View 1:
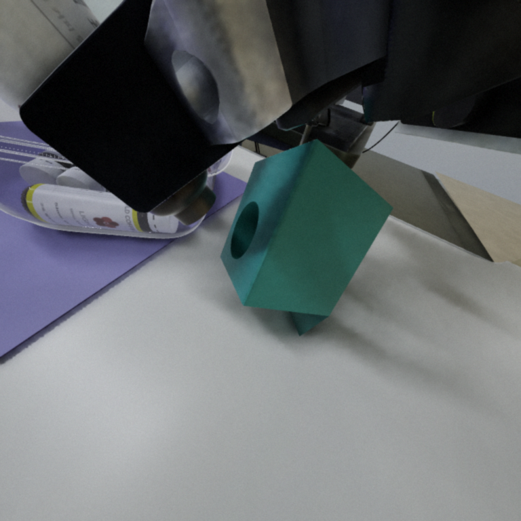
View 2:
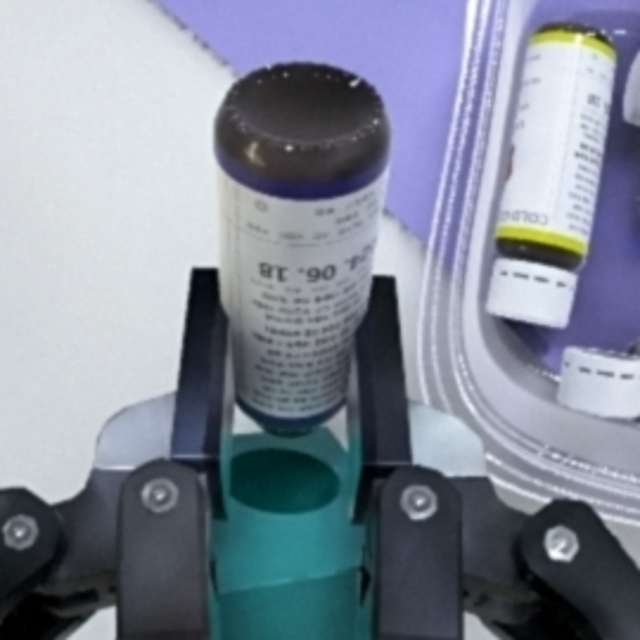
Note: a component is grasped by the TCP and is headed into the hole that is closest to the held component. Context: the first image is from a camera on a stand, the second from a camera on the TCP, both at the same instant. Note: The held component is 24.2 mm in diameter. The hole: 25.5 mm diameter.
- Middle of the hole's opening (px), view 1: [242, 230]
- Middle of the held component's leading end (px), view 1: [198, 208]
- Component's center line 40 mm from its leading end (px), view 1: [45, 53]
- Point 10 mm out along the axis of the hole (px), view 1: [220, 222]
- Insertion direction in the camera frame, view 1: [0.84, 0.24, 0.48]
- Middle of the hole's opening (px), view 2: [280, 479]
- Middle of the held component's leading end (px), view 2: [289, 403]
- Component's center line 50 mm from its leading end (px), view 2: [298, 214]
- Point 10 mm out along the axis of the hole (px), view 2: [284, 438]
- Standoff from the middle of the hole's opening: 19.1 mm
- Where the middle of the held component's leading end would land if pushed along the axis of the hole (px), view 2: [280, 484]
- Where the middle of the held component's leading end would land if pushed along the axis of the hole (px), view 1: [244, 226]

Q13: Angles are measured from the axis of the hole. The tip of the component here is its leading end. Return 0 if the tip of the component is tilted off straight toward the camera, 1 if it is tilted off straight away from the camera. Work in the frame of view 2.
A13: 1

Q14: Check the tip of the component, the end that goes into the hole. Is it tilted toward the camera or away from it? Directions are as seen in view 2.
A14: Away from it

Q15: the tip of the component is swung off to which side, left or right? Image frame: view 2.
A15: right

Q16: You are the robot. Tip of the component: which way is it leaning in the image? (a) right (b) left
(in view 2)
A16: a

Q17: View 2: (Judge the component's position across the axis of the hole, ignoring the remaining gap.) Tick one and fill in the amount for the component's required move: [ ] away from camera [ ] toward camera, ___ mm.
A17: Away from camera, 2.0 mm

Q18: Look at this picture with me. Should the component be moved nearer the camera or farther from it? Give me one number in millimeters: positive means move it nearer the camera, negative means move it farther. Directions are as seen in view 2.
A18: -2.0 mm

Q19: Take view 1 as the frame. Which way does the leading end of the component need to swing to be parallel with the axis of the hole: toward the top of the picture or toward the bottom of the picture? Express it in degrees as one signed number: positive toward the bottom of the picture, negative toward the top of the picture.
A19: -25

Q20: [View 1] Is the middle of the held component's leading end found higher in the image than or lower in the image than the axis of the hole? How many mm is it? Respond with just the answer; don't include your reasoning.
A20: Higher, 1.8 mm

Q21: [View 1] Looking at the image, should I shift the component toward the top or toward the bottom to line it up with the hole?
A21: Shift it toward the bottom of the image.
